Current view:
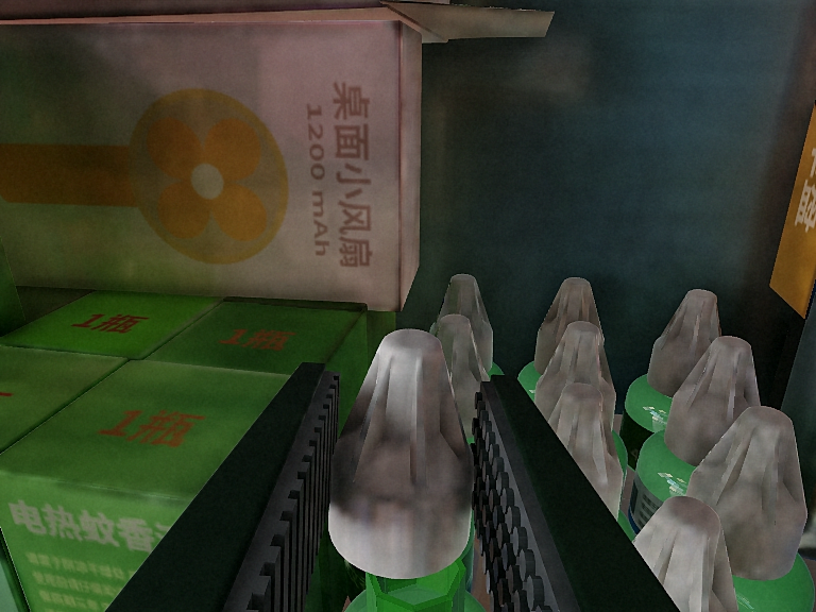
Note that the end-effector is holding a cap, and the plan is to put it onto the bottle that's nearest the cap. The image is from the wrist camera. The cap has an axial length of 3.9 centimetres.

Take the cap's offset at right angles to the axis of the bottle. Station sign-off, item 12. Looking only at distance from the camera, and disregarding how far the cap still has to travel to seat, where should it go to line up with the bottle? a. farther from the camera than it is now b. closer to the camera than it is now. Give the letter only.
a
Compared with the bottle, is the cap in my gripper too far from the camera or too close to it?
It's too close to the camera.
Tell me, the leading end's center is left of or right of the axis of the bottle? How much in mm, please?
3.3 mm left
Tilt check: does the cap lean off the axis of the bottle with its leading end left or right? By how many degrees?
4° left
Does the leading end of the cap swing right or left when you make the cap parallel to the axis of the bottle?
Right
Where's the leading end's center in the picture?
[399, 522]
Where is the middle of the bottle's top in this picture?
[415, 567]
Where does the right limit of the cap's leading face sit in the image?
[469, 525]
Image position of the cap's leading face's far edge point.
[399, 477]
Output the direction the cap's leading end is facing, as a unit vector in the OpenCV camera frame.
[-0.06, 0.93, 0.37]
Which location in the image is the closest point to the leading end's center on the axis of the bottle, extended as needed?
[415, 500]
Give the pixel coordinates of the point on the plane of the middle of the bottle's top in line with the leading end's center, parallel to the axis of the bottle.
[400, 591]
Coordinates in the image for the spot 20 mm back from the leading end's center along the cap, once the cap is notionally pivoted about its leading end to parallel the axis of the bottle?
[398, 436]
